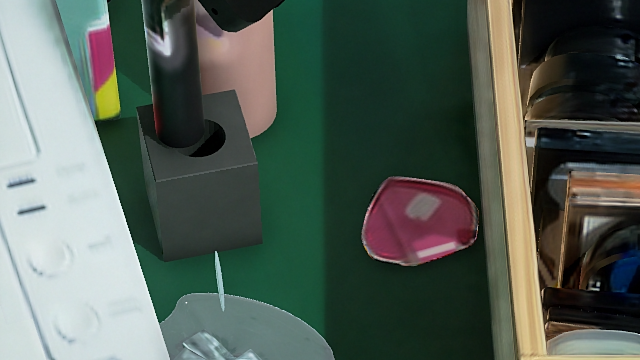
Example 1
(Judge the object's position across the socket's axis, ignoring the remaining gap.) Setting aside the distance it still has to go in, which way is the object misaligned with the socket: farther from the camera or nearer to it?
Farther
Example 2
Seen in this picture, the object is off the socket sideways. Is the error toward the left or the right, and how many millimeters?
Toward the left, 6.5 mm
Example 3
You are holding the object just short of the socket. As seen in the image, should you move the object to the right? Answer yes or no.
Yes
